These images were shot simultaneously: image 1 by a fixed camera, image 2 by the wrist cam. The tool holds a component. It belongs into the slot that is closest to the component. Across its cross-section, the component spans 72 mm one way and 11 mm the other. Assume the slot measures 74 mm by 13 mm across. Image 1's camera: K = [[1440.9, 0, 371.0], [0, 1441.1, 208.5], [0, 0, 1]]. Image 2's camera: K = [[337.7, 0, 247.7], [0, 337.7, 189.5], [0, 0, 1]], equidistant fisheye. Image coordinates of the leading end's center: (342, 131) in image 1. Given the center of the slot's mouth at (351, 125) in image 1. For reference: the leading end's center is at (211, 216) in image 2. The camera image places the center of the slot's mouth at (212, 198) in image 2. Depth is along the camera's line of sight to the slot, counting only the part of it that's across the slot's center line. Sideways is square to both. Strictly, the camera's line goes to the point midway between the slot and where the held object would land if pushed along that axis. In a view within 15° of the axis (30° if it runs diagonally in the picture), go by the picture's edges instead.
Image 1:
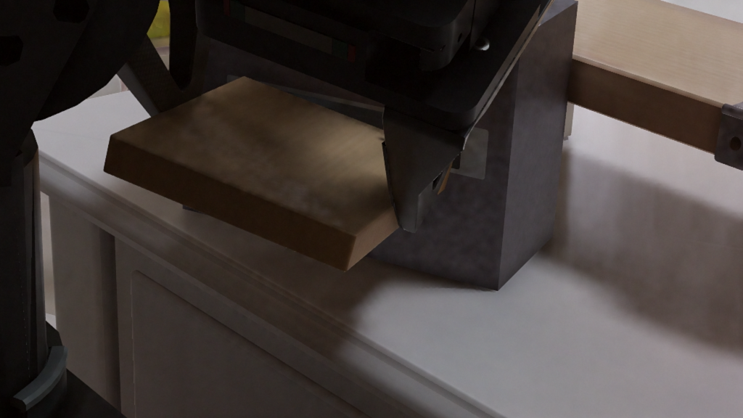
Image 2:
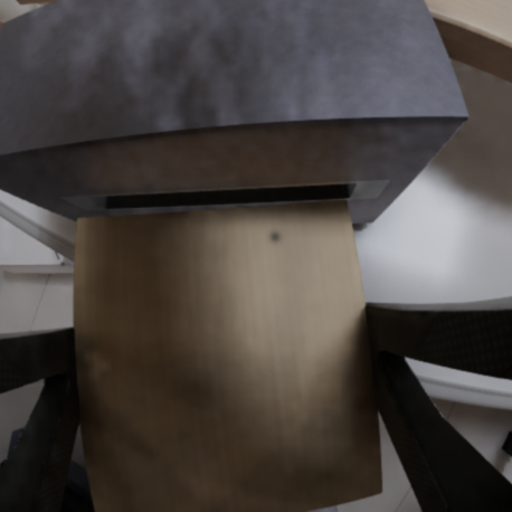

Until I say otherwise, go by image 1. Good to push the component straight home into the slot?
No. Swing the component's tail end 7.4 degrees to the far side, pivoting on its leading end. Twist it 10.7 degrees counterclockwise, as seen from its tail end. Shift the component 0.9 mm to the near side. Then guide it straight in.
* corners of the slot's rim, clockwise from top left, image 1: (249, 83), (462, 129), (459, 169), (248, 121)
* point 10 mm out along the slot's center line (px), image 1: (336, 134)
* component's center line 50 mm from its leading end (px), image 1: (274, 172)
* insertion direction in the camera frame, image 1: [0.45, -0.33, 0.83]
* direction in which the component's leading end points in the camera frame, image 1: [0.36, -0.27, 0.89]
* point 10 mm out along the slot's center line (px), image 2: (212, 235)
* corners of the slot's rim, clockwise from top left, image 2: (83, 197), (357, 183), (349, 198), (105, 209)
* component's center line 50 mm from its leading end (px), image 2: (226, 409)
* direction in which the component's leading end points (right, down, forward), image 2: [-0.09, -0.91, 0.40]
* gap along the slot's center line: 4.7 mm
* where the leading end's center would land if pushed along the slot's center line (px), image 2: (211, 199)
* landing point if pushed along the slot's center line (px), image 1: (349, 127)

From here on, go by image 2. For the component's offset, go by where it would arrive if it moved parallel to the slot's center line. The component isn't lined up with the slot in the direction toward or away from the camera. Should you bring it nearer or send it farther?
Nearer

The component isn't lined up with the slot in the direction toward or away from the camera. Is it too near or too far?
Too far

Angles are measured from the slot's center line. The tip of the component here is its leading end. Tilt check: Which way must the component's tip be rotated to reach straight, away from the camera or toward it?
The tip must be rotated 6.0° toward the camera.

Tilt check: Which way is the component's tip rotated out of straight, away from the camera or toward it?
The tip is rotated 6.0° away from the camera.
